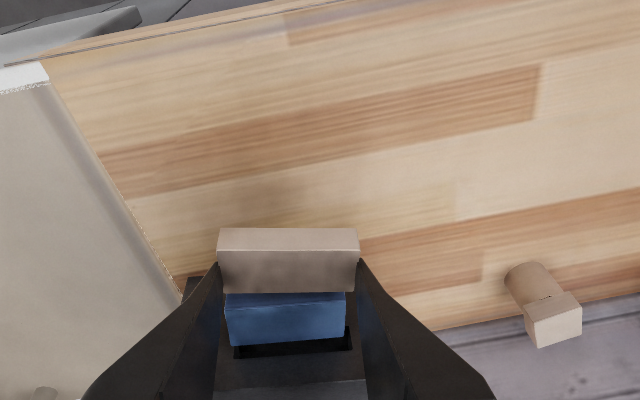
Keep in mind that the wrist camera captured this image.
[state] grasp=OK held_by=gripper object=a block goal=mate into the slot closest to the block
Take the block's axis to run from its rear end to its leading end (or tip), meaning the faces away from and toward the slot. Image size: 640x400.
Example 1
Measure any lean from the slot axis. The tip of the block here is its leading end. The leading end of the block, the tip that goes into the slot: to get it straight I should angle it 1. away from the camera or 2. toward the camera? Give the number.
2

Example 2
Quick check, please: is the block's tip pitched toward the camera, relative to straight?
No

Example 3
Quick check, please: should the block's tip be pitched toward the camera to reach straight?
Yes

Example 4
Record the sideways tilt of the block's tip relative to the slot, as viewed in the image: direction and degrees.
Left, 3°

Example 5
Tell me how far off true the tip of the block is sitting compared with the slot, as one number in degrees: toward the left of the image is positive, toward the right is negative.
3°

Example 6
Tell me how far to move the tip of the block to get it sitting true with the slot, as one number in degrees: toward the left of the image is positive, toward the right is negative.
-3°

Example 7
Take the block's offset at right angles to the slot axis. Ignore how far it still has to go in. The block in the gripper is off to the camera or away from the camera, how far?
Away from the camera, 3 mm.

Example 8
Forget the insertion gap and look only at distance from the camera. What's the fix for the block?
Move it toward the camera.
